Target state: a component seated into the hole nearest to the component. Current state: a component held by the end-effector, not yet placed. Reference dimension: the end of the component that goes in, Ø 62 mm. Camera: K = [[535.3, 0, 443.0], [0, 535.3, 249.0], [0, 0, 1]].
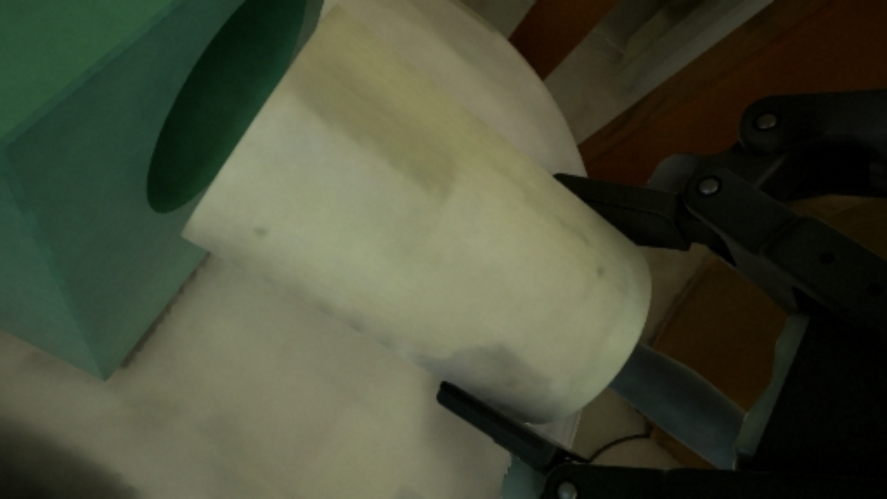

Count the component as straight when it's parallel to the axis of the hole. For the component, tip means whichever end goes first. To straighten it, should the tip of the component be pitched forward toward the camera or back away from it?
The tip should be pitched back away from the camera.
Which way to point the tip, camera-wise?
Away from the camera.
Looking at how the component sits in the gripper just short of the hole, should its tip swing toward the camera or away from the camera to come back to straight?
Its tip should swing 11° away from the camera.
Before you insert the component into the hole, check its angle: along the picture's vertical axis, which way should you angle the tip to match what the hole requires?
Down
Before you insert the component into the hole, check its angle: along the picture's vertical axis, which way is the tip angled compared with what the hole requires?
Up
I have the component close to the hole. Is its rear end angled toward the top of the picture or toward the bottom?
Bottom
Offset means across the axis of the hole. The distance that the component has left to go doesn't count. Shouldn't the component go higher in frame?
Yes
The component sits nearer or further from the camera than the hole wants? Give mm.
Nearer, 5.0 mm.
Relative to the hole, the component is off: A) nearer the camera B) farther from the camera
A
